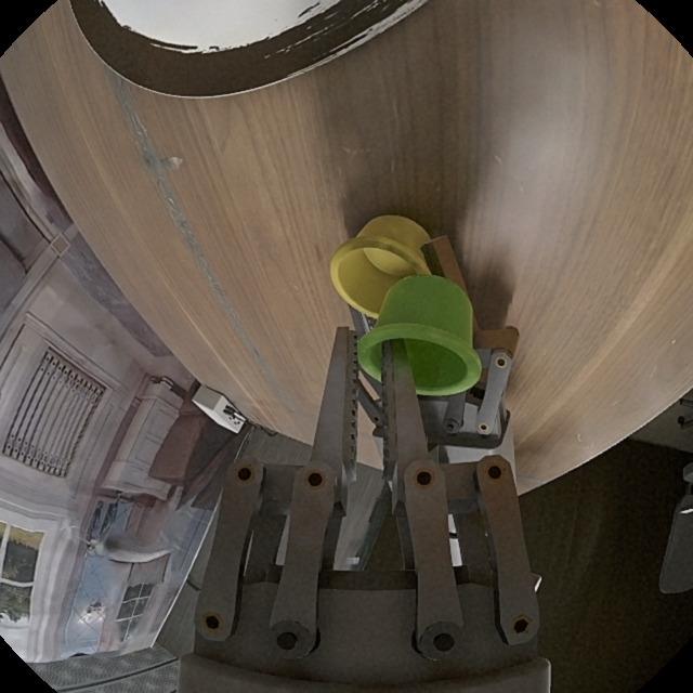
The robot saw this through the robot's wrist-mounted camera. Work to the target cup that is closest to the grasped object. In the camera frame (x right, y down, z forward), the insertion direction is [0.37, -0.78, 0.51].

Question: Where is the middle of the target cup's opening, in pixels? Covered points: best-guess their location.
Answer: (378, 285)
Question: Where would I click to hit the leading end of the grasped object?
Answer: (429, 302)
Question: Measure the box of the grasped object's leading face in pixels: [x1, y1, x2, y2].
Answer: [390, 273, 468, 326]
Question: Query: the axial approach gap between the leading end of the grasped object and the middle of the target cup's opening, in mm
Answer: 9.2 mm
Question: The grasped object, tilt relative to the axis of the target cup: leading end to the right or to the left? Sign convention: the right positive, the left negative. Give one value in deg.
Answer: -5
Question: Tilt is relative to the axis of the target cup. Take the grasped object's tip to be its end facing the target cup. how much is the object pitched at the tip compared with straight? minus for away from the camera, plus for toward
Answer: +3°
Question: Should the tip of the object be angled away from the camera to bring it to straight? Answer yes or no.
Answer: yes
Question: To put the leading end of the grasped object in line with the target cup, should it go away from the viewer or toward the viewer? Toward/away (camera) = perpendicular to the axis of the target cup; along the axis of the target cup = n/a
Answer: Away
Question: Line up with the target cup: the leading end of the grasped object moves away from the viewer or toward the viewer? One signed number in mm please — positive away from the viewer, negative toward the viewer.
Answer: 10.7
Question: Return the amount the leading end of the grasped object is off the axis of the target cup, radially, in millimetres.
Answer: 27.5 mm
